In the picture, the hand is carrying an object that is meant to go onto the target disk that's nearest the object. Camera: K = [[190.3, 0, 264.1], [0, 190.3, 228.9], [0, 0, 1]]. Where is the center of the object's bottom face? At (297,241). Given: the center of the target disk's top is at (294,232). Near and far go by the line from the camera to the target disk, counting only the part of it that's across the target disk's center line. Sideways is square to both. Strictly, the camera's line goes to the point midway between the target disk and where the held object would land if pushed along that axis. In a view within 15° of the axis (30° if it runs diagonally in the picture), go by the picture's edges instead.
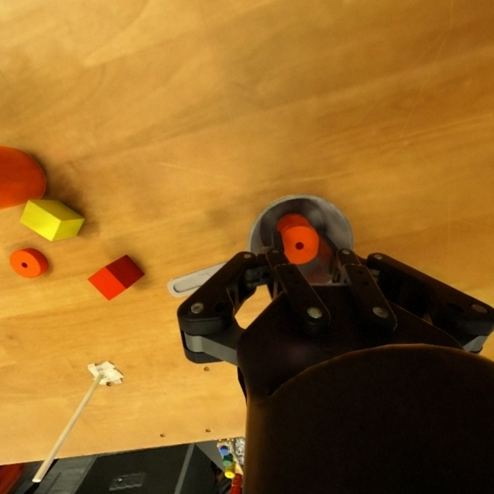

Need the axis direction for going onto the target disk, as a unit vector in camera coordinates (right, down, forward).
[0.04, -0.28, 0.96]

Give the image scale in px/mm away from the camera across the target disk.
0.9

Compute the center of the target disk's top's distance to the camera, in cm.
20.3 cm

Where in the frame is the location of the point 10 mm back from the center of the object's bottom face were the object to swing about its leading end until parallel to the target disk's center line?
(298,244)

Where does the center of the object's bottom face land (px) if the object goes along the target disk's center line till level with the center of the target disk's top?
(293,231)
